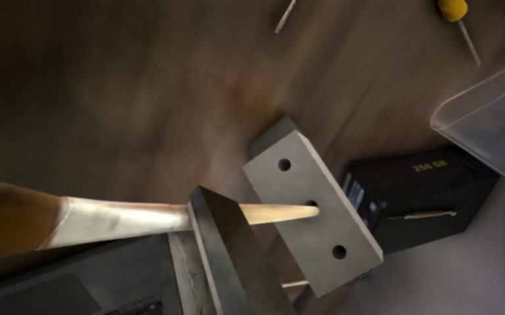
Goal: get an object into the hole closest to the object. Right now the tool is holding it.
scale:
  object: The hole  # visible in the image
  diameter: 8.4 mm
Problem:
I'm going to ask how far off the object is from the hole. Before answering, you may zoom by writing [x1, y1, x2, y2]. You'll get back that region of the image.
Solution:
[270, 160, 370, 260]
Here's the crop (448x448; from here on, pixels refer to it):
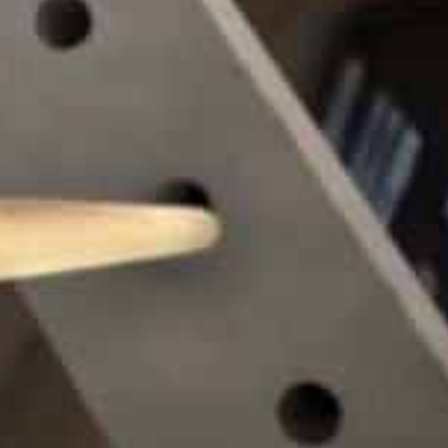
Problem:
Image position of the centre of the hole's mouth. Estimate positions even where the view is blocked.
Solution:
(180, 209)
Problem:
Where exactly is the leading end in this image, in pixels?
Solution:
(203, 228)
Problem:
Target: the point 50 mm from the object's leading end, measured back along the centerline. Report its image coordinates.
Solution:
(55, 236)
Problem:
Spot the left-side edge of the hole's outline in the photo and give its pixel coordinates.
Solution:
(150, 209)
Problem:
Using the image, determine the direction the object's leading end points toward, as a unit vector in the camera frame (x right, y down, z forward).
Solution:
[0.47, 0.12, 0.87]
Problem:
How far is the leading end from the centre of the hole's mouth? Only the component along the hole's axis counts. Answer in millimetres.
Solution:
Unclear from nearly end-on: probably 2 to 24 mm. A side view would settle it.
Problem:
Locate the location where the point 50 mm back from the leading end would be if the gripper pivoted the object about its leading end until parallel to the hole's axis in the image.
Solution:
(116, 252)
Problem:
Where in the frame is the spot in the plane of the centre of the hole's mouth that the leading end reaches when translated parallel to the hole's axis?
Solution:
(212, 226)
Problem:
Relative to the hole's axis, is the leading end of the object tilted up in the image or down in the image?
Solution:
down
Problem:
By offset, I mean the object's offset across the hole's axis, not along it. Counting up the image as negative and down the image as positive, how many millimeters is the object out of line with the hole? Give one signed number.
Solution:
+2.3 mm
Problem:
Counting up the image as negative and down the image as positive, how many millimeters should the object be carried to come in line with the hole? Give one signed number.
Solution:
-2.3 mm
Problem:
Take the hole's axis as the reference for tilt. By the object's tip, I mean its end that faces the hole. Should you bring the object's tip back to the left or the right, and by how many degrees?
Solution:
The left, 8°
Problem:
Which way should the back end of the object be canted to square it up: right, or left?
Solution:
It should be canted right.
